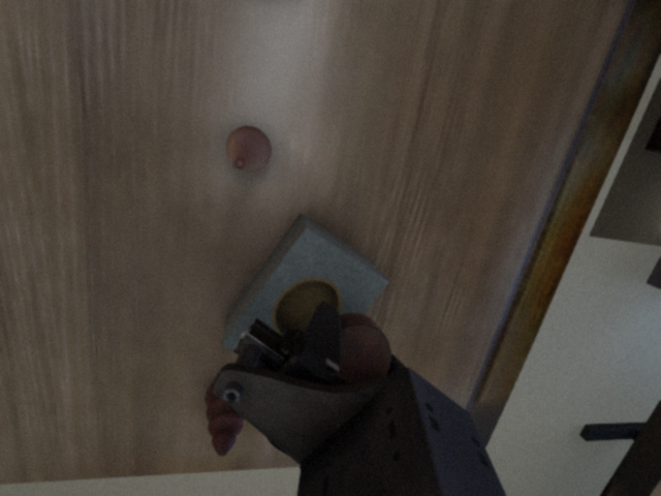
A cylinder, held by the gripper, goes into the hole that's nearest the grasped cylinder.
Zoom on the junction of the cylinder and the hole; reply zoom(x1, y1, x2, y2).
zoom(280, 240, 450, 410)
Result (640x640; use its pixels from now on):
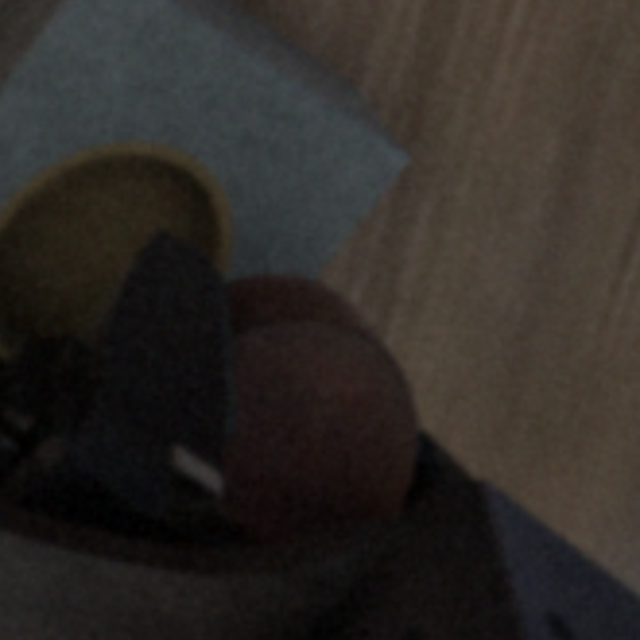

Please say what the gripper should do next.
Swing the cylinder's back end 14.3° further from the camera, pivoting on its leading end. Shift the cylinder 14 mm to the left and 5 mm nearer to the camera. Then push it straight in.

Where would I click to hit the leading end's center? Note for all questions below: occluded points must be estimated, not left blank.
(246, 412)

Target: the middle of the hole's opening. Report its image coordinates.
(103, 267)

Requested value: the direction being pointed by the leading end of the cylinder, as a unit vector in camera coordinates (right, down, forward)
[-0.11, -0.12, 0.99]

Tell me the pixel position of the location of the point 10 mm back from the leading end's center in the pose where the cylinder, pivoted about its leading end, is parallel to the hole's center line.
(264, 462)

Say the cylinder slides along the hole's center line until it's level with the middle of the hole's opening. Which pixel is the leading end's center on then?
(193, 264)

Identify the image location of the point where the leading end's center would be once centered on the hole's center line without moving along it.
(137, 418)
